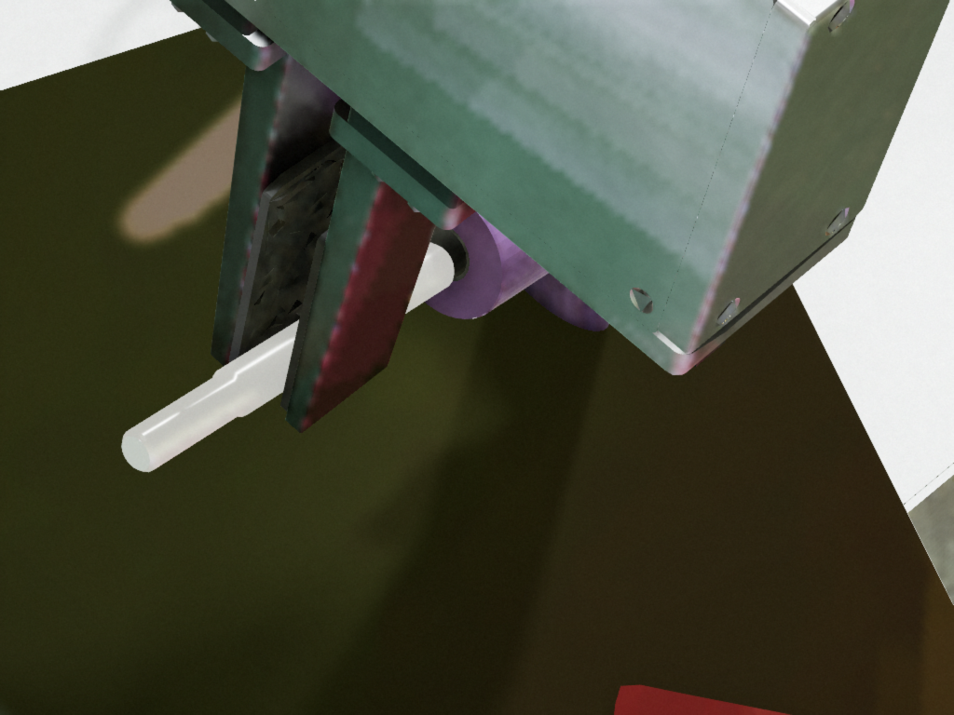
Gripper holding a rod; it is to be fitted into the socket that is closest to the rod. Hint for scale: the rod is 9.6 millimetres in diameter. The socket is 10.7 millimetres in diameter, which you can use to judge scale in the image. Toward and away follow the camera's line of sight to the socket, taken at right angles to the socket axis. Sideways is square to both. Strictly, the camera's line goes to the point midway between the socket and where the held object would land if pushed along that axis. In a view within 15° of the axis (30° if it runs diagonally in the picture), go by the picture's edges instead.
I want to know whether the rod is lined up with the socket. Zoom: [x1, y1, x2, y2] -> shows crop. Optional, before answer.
[390, 200, 520, 330]
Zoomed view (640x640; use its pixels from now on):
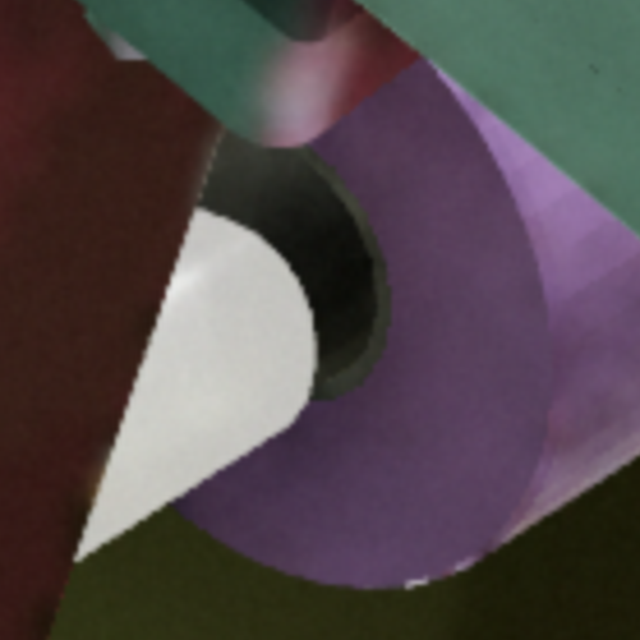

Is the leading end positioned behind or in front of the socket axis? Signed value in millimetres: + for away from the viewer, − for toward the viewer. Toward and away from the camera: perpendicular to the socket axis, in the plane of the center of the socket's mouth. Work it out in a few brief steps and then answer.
Leading end at (237, 310), socket at (268, 258)
Gap along the axis ≈ 1.5 mm
Pushed straight in, it lands at (261, 294)
Its miss has a component of 24.7 px away from the viewer
Scale that way ≈ 17.52 px/mm
Offset = 24.7 / 17.52 = 1.4 mm
Answer: 1.4

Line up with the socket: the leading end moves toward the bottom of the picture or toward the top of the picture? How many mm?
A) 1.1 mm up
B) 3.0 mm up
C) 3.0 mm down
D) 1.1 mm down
A

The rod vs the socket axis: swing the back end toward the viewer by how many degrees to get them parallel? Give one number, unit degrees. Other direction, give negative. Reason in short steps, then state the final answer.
If it were straight, the rod would be seen about 48° from end-on
It's seen about 48° from end-on
Its back end leans 48 - 48 = 0°
Answer: 0

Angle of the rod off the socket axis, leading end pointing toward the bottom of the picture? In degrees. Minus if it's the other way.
0
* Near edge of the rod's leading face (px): (308, 265)
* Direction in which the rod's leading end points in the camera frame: [0.62, -0.41, 0.67]
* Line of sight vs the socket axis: 48 degrees
